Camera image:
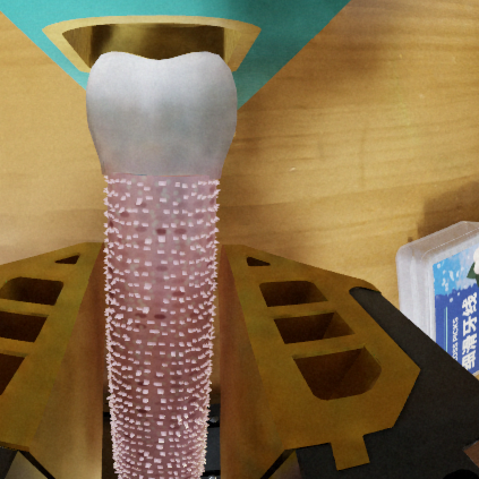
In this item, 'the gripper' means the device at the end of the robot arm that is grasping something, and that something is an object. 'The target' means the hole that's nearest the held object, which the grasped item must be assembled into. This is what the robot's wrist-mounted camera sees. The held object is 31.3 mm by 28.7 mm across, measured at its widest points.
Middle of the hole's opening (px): (154, 53)
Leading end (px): (166, 64)
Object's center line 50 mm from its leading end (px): (162, 290)
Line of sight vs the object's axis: 80 deg
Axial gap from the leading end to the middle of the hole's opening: 0.0016 m
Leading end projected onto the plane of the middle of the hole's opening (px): (166, 56)
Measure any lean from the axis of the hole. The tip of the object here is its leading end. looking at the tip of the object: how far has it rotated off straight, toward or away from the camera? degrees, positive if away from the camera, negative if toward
-5°
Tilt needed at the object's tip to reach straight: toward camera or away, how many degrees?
Away, 5°
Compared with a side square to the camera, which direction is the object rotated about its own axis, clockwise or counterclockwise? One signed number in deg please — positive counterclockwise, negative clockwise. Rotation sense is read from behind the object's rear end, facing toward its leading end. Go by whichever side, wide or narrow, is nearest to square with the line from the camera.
6
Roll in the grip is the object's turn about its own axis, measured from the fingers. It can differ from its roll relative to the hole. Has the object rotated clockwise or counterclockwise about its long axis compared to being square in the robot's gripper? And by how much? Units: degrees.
Counterclockwise, 5 deg
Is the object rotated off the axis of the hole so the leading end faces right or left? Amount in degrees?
Right, 1 deg
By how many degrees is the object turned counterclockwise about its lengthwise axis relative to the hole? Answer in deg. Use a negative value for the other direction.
4
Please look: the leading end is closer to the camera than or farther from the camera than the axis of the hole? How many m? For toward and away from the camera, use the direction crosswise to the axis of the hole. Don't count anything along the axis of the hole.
Farther, 0.0028 m
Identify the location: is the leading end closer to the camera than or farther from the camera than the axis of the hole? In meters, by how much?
Farther, 0.0028 m
